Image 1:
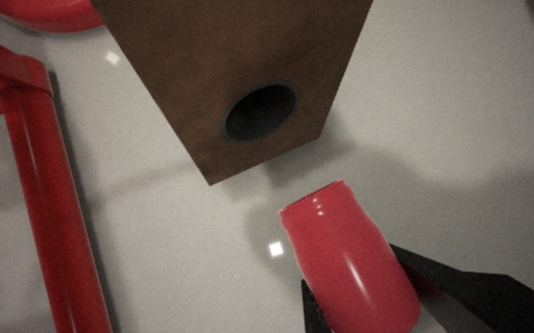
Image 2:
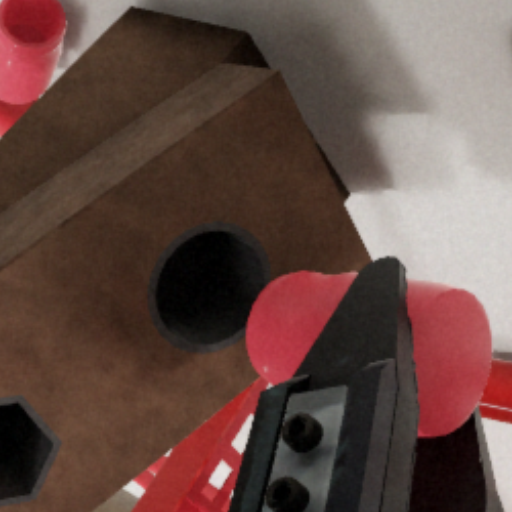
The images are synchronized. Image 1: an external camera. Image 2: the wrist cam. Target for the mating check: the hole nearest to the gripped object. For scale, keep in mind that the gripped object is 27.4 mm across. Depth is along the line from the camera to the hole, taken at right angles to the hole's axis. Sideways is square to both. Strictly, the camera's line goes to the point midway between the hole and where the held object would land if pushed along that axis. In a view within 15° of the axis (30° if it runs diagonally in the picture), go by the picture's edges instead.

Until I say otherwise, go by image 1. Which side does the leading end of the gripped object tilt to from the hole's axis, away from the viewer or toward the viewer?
toward
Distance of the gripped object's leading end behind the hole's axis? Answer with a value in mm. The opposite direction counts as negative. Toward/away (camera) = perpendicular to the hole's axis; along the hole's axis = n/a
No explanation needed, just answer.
1.9
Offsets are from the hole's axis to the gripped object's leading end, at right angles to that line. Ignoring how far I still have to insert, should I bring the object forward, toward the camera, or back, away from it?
I should bring it forward.
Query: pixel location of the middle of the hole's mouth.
(261, 115)
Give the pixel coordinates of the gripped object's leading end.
(309, 195)
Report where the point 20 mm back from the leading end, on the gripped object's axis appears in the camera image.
(340, 252)
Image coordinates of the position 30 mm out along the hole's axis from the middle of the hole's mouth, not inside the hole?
(301, 183)
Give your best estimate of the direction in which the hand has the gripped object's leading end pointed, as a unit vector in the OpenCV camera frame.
[-0.46, -0.87, 0.15]
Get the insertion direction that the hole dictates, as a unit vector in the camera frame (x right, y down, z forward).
[-0.44, -0.82, 0.37]
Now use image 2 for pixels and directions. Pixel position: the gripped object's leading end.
(291, 329)
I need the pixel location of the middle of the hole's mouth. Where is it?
(211, 289)
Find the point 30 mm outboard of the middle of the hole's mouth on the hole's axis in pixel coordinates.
(275, 330)
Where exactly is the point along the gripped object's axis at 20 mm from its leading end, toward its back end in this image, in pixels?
(362, 345)
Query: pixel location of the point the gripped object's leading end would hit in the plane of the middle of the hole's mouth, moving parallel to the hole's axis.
(215, 282)
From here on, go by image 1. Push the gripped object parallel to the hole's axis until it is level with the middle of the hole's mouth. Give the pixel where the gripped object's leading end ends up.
(263, 117)
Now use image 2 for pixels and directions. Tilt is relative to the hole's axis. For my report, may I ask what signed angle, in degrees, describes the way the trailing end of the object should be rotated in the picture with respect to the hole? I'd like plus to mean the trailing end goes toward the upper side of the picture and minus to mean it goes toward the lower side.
-13°
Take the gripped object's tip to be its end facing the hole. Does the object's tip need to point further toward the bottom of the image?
No
